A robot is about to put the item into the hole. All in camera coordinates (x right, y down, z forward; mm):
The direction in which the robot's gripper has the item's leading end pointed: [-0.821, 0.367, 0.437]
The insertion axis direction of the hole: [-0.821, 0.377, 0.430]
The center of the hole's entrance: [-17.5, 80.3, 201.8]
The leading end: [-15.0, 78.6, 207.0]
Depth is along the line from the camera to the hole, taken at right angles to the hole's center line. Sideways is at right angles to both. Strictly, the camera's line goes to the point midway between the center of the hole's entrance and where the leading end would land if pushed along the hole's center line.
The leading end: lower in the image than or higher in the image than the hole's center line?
higher
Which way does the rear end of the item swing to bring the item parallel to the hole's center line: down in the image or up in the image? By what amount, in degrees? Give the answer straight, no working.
1° up
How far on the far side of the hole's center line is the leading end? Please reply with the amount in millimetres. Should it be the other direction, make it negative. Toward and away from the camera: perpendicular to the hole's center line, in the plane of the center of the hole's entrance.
+5.4
